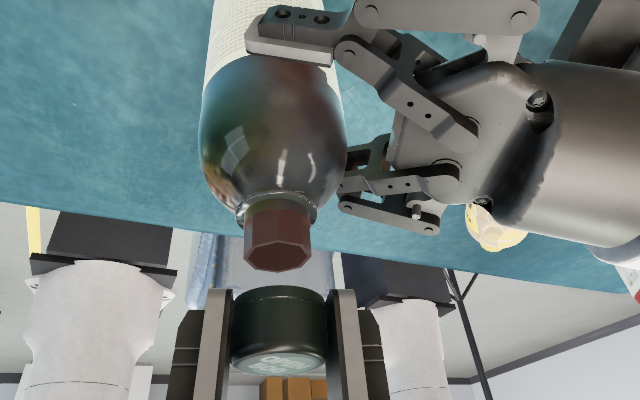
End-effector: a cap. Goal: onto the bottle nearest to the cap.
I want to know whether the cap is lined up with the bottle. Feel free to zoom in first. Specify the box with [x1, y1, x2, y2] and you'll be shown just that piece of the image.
[180, 200, 380, 400]
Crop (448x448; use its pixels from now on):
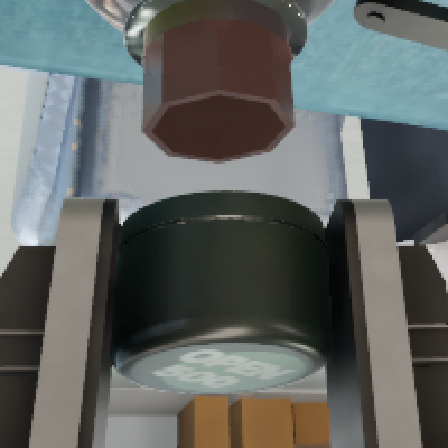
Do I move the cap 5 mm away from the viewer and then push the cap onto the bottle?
Yes. It's already straight, so go ahead.
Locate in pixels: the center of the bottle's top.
(218, 129)
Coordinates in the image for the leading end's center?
(222, 233)
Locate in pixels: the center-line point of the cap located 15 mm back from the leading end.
(222, 339)
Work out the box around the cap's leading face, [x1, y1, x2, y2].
[118, 189, 324, 270]
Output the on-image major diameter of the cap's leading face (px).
206 px
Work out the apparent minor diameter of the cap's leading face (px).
81 px
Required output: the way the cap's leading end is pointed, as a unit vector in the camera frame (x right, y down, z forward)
[-0.06, -0.80, 0.60]
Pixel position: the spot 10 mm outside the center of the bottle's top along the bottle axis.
(220, 186)
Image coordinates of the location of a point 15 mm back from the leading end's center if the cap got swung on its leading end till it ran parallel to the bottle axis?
(225, 339)
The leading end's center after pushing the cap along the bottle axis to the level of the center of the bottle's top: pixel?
(219, 113)
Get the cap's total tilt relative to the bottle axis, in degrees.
2°
